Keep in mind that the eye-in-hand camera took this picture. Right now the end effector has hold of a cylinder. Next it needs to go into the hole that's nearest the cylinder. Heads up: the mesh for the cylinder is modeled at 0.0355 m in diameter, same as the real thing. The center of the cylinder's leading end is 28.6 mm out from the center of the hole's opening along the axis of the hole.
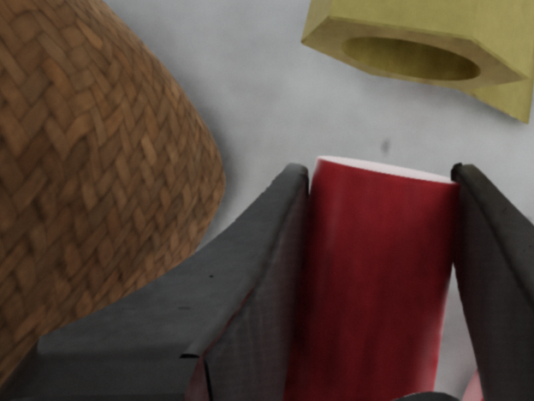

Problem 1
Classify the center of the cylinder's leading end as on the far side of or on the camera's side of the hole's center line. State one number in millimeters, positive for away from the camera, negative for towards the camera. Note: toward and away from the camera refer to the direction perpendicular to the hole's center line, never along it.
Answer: -7.0
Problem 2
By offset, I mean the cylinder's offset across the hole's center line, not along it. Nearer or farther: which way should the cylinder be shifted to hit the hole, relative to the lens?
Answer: Farther
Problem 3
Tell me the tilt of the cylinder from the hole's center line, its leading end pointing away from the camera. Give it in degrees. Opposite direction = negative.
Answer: -4
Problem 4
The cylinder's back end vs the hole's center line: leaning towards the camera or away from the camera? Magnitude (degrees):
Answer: 4 degrees away
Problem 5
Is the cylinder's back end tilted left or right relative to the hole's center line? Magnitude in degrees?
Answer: 1 degree right
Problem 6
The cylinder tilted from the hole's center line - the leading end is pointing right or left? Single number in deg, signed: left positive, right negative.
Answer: 1
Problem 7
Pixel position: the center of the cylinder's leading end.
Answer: (390, 168)
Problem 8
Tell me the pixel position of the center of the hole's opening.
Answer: (409, 61)
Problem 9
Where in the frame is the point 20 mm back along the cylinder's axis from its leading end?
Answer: (375, 254)
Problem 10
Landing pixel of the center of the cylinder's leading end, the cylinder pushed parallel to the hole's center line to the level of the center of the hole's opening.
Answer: (412, 55)
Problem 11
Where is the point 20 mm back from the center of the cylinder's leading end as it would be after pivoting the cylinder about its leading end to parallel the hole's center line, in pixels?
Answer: (373, 255)
